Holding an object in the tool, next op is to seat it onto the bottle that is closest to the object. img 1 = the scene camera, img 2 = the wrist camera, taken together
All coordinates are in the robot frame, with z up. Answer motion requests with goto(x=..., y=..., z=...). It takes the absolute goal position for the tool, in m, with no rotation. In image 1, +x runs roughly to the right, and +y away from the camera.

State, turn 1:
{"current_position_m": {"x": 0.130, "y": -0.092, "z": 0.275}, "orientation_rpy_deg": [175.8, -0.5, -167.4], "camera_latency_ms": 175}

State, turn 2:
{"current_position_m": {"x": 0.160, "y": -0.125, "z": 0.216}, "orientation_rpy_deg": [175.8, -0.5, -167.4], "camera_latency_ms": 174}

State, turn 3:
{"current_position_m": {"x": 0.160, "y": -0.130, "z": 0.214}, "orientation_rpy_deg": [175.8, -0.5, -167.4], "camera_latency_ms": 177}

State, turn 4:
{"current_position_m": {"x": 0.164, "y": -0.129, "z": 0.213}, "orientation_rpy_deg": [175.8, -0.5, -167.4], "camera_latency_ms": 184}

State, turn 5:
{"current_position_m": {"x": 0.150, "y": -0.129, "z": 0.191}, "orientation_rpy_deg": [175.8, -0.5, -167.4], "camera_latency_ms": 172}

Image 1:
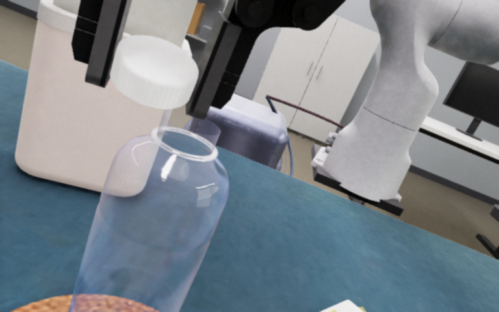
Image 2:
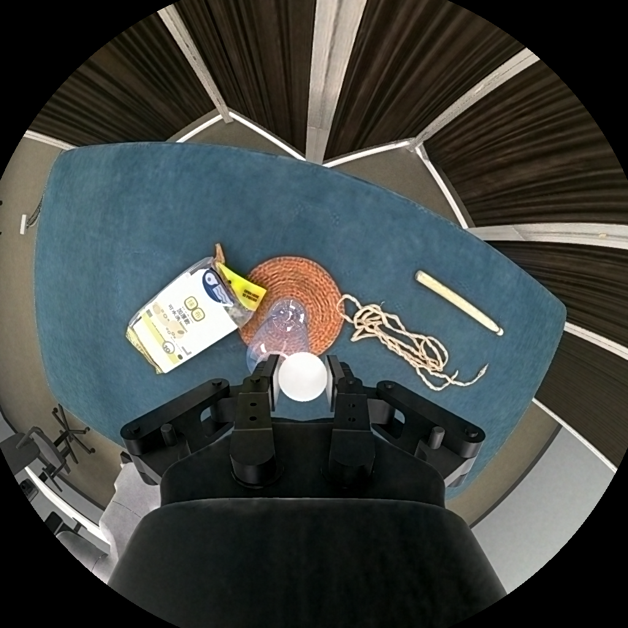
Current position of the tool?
{"x": 0.150, "y": -0.129, "z": 0.191}

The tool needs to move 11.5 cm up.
goto(x=0.150, y=-0.129, z=0.306)

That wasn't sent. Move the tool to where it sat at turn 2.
goto(x=0.160, y=-0.125, z=0.216)
